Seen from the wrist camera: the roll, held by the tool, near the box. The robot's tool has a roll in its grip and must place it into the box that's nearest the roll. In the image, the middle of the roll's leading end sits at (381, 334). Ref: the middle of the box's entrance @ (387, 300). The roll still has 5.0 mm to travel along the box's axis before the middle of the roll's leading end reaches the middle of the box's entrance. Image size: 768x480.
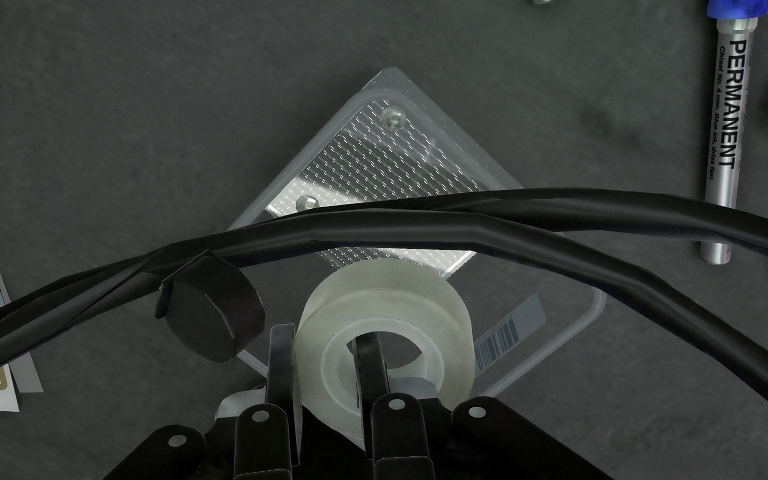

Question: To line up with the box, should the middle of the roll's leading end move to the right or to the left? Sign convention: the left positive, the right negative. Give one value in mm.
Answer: -1

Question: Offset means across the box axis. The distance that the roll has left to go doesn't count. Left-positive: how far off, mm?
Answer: 1 mm

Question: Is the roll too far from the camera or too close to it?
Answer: Too far from the camera, by 9 mm.
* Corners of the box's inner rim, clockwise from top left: (379, 86), (607, 299), (394, 464), (175, 301)
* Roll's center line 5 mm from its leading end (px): (380, 343)
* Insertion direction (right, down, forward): [0.05, -0.44, 0.90]
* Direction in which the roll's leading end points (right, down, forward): [0.05, -0.42, 0.91]
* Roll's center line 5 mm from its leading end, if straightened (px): (380, 344)
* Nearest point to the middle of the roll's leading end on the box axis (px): (386, 308)
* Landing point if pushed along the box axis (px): (382, 325)
